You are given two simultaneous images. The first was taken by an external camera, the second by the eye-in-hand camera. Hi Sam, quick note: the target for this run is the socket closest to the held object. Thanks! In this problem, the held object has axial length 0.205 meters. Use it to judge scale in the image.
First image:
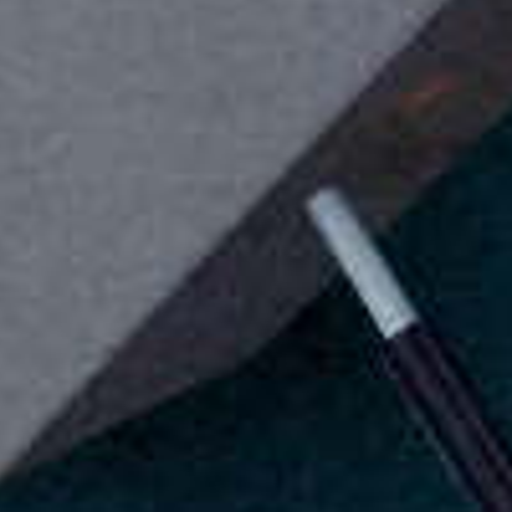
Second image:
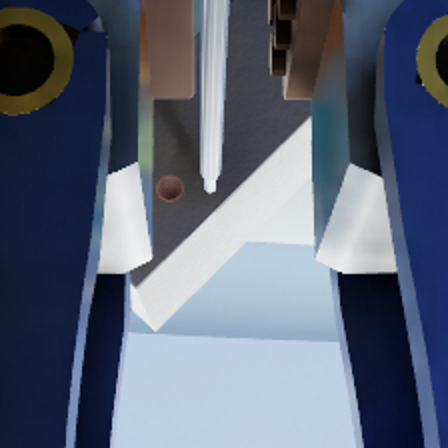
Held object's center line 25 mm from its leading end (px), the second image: (211, 142)
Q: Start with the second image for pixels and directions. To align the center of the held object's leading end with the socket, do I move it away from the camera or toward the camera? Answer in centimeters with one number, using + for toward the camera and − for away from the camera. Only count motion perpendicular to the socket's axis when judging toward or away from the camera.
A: -0.23
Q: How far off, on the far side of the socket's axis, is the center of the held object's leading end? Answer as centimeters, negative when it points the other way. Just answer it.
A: -0.23
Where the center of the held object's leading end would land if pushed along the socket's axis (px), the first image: (305, 174)
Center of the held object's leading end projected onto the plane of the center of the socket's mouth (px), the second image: (210, 190)
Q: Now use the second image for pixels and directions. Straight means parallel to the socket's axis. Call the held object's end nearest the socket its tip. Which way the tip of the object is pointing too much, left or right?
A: It points too much to the left.
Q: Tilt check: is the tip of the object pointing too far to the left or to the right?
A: left
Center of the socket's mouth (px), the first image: (415, 99)
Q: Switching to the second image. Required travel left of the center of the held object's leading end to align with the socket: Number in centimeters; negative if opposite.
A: 0.80
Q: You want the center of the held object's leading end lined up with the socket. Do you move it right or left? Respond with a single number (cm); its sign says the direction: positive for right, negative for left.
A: -0.80
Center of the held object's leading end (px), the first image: (321, 196)
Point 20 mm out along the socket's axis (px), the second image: (160, 153)
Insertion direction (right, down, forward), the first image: [-0.57, -0.81, 0.13]
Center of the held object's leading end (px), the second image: (210, 187)
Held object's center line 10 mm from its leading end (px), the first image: (405, 331)
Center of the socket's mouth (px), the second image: (170, 188)
